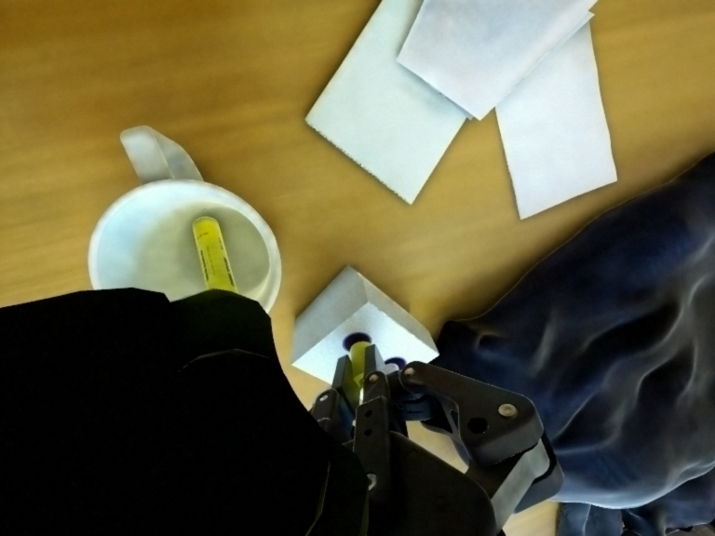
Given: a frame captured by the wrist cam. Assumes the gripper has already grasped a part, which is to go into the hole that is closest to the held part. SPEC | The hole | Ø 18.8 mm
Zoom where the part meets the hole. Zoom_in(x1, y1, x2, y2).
zoom_in(310, 290, 410, 390)
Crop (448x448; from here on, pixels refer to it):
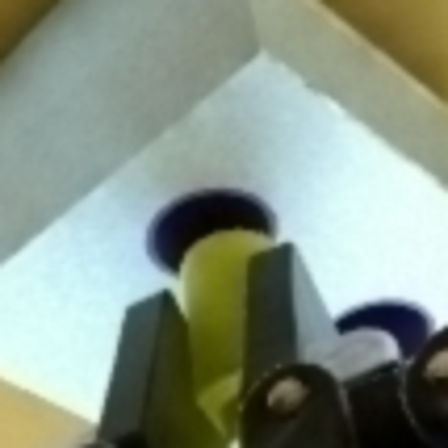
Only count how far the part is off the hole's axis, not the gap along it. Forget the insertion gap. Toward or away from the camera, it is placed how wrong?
Too far away from the camera
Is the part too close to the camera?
No.
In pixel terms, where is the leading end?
(231, 264)
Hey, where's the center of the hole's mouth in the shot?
(212, 236)
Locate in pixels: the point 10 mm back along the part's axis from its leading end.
(240, 316)
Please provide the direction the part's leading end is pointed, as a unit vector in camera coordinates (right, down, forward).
[-0.12, -0.53, 0.84]
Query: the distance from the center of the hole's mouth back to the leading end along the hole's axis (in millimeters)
4.8 mm
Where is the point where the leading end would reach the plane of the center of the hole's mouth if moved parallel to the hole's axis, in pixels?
(227, 241)
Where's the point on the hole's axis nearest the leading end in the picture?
(215, 259)
